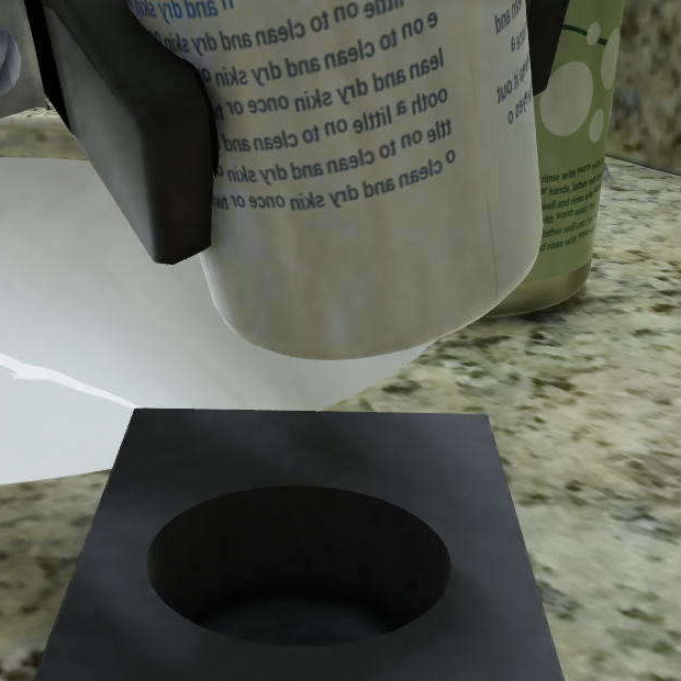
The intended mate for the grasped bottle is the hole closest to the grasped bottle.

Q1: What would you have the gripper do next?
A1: Swing the grasped bottle's top 13° right and 11° away from the camera, pivoting on its leading end. Move the grasped bottle 8 mm left and 3 mm towards the camera. Then slide it straight in.

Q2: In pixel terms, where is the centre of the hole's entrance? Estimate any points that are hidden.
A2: [297, 556]

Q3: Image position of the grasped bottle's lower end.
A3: [377, 281]

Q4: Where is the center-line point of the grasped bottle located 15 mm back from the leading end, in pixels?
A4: [353, 156]

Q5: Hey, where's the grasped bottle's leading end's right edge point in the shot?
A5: [534, 251]

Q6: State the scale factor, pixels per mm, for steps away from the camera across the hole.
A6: 4.0

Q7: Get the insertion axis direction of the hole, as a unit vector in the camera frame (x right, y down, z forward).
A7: [0.01, 0.85, 0.53]

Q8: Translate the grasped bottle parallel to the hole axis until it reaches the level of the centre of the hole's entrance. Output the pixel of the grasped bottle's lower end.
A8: [362, 548]
